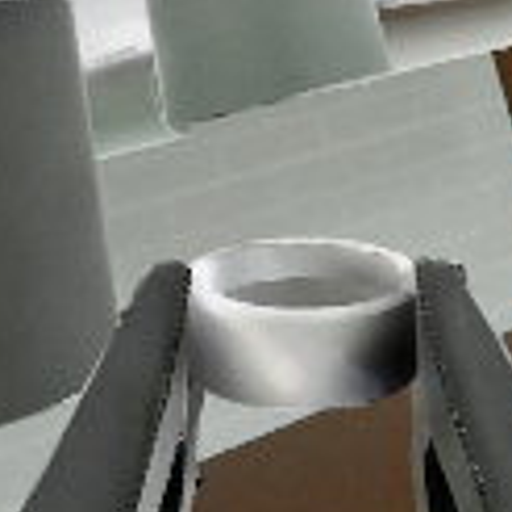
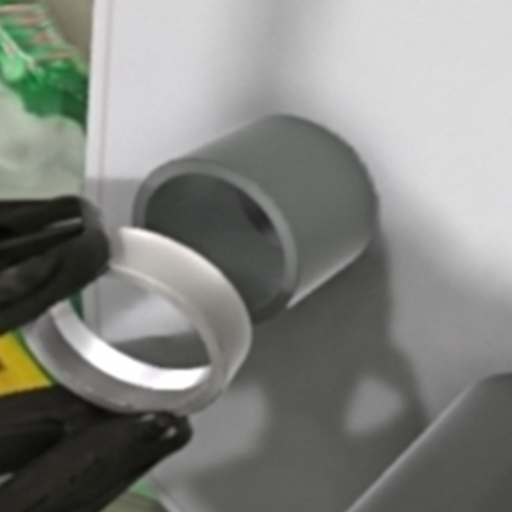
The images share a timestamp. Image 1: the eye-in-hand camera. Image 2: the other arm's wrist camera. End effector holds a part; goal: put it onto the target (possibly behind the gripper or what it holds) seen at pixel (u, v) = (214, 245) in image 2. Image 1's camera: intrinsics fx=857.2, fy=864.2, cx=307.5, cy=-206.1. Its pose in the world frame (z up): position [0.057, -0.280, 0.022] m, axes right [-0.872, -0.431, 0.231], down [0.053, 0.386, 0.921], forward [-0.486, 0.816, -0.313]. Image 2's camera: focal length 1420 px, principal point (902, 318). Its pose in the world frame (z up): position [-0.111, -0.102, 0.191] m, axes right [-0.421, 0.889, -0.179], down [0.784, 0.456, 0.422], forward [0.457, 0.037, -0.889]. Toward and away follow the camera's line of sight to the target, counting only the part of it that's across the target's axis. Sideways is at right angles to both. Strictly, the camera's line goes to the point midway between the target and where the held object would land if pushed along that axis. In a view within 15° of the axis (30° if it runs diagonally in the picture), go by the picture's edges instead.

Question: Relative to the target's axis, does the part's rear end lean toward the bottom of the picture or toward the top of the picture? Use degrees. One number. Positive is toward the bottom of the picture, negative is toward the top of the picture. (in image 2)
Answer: 15
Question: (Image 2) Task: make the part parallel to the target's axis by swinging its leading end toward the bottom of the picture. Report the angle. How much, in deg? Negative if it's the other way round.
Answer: 15
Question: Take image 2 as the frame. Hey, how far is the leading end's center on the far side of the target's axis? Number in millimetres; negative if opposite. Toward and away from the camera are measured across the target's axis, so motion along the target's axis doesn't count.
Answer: -1.1
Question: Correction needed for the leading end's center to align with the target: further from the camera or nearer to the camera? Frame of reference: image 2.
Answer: Further
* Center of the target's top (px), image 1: (281, 101)
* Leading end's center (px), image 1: (302, 271)
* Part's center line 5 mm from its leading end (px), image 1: (302, 322)
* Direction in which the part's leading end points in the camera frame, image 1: [0.00, -0.98, 0.22]
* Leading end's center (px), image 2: (151, 306)
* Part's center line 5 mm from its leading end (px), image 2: (133, 330)
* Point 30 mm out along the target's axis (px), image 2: (66, 336)
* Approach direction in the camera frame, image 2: [0.18, -0.42, 0.89]
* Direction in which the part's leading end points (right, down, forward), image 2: [0.06, -0.62, 0.78]
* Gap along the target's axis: 17.4 mm
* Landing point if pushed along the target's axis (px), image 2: (230, 256)
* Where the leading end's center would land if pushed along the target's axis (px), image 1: (268, 104)
